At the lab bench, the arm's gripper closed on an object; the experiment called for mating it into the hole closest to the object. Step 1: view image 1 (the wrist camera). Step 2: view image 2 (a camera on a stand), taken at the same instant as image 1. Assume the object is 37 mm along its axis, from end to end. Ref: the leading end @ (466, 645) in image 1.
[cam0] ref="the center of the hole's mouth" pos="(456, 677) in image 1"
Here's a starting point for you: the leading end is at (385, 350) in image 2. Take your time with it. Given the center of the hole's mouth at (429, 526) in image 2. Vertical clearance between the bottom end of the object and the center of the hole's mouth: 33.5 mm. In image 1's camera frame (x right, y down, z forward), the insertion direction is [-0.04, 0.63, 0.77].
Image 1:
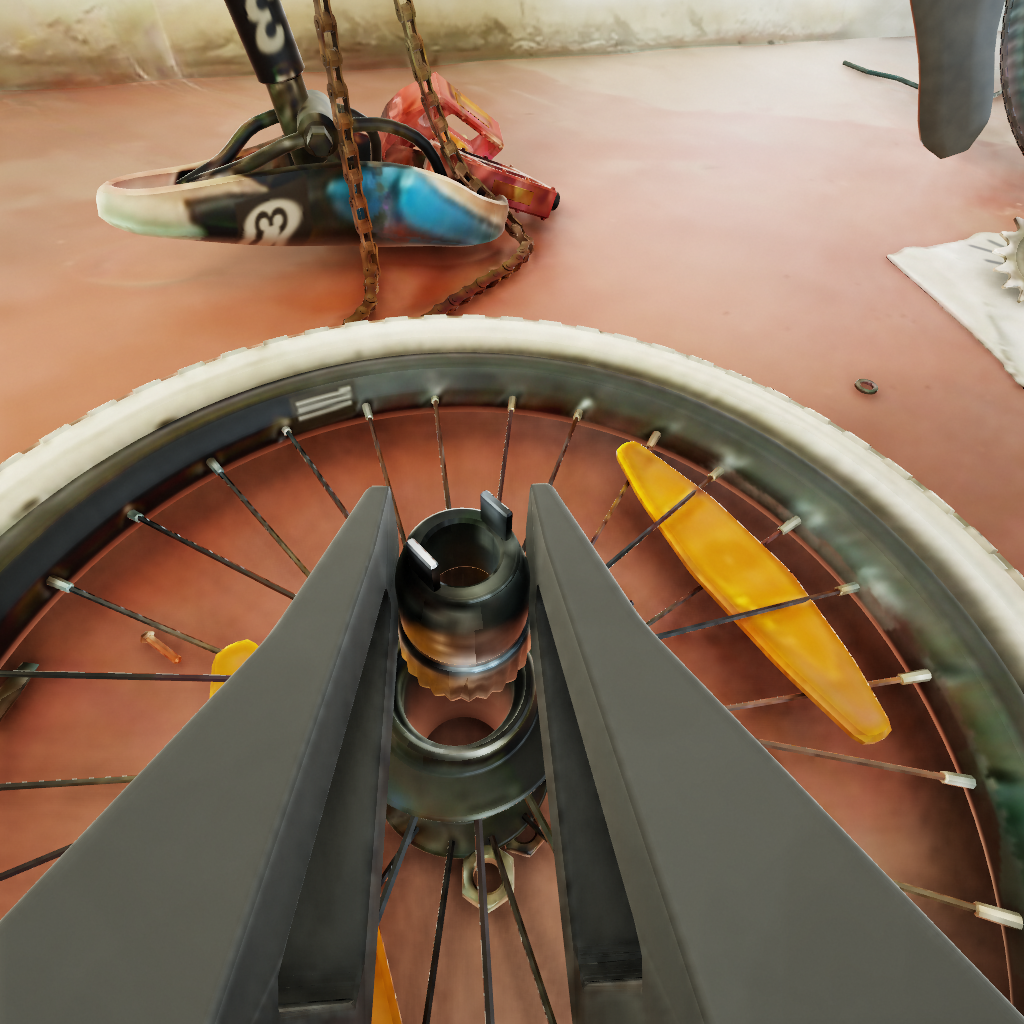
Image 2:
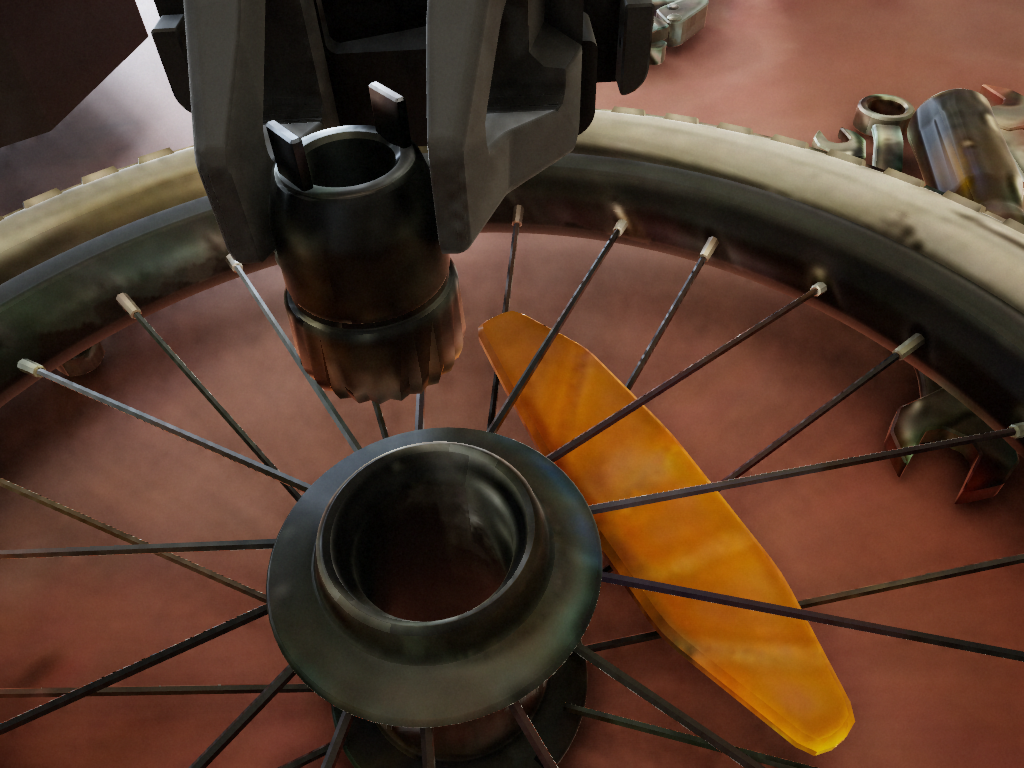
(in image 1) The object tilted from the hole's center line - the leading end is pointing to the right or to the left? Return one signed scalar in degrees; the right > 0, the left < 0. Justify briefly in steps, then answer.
Leading end at (466, 645)
30 mm back along its center line: (461, 554)
If it were straight, that would be at (463, 553)
The difference has a component of 1.9 px to the left
At about 6.75 px/mm, that's 1.9 / 6.75 = 0.3 mm
Its rear end leans asin(0.3 / 30) = 1° that way, so its leading end points to the right
Final answer: 1

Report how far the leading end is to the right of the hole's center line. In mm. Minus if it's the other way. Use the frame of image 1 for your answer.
2.5

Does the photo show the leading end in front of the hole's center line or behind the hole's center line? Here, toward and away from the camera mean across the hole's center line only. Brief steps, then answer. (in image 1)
Image 1: leading end at (466, 645), hole at (456, 677)
Image 2: leading end at (385, 350), hole at (429, 526)
Let g be the gap along the axis, d the offset away from image 1's camera, and s the offset to the right in image 1
s ≈ 2.5 mm
In image 1 it looks 5.5 mm out along the axis: 0.4 g + 0.92 d - 0.02 s = 5.5
In image 2 it looks 26.0 mm out along the axis: 0.56 g - 0.82 d + 0.13 s = 26.0
Solving: g = 33.4 mm, d = -8.5 mm
Final answer: in front
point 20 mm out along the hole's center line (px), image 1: (453, 638)
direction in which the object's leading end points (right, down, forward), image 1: [-0.03, 0.63, 0.78]
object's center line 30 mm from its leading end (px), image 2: (348, 166)
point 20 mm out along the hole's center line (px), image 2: (414, 453)
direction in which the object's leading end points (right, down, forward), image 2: [0.03, 0.69, 0.72]
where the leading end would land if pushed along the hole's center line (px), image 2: (414, 486)
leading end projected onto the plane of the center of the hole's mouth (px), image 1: (469, 711)

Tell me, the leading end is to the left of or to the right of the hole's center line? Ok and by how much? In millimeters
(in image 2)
left, 1.0 mm

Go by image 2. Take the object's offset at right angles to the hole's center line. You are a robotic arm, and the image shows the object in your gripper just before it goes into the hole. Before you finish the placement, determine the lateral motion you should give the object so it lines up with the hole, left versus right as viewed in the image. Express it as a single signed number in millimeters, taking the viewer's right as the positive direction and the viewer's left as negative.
+1.0 mm
